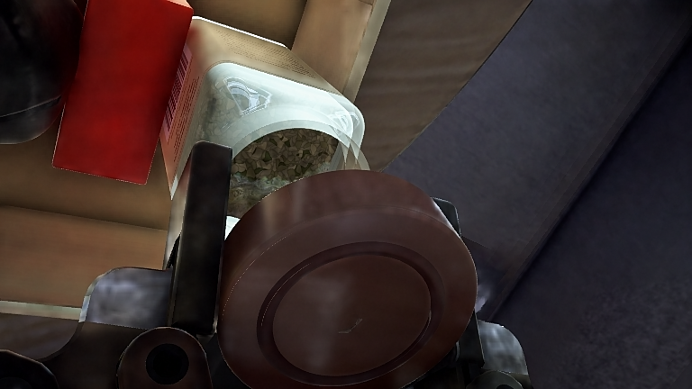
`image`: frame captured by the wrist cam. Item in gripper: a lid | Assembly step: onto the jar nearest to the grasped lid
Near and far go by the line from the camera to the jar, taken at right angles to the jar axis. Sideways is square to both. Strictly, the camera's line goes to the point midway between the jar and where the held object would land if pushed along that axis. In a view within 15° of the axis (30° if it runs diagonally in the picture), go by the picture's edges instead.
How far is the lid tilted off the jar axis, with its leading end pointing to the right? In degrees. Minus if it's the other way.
+8

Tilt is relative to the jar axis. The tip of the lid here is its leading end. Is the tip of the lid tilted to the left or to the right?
The tip is tilted to the right.

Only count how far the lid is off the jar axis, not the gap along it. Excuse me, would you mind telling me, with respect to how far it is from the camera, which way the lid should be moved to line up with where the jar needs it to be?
Nearer the camera

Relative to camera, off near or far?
Far

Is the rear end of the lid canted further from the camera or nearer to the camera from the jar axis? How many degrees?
further, 3°
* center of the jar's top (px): (292, 201)
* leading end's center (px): (337, 273)
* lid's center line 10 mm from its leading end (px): (350, 310)
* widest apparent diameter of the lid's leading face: 243 px
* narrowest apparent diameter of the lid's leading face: 183 px
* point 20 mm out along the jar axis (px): (318, 244)
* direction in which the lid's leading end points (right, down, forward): [-0.23, -0.52, 0.82]
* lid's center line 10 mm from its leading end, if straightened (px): (356, 304)
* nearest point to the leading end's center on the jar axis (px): (334, 271)
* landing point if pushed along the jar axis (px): (295, 202)
